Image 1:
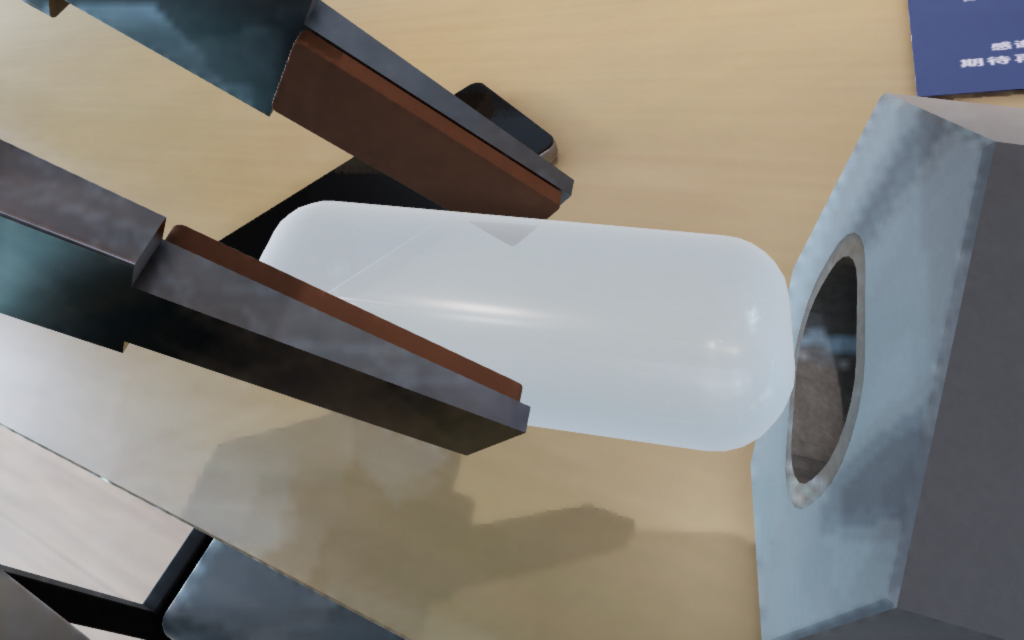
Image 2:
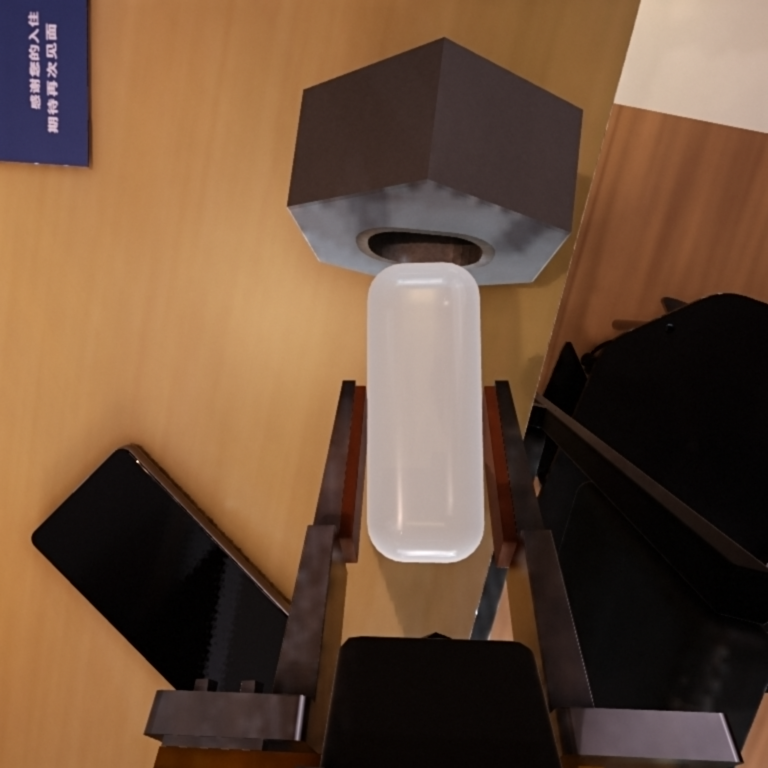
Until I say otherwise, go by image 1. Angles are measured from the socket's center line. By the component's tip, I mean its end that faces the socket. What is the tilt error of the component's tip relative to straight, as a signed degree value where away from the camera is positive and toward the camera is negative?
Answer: +4°
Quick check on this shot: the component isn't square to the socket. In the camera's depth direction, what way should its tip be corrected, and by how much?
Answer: Toward the camera, 4°
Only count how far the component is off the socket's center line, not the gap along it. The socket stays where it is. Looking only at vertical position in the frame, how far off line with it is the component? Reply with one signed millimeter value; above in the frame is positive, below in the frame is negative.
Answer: +1.6 mm
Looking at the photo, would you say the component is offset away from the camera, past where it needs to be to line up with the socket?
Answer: No
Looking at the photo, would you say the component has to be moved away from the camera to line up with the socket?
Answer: Yes
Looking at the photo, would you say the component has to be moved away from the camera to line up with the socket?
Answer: Yes
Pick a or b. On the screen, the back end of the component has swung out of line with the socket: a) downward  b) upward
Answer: a
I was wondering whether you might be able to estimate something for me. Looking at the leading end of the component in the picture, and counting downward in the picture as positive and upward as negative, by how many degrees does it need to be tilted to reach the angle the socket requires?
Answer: +6°
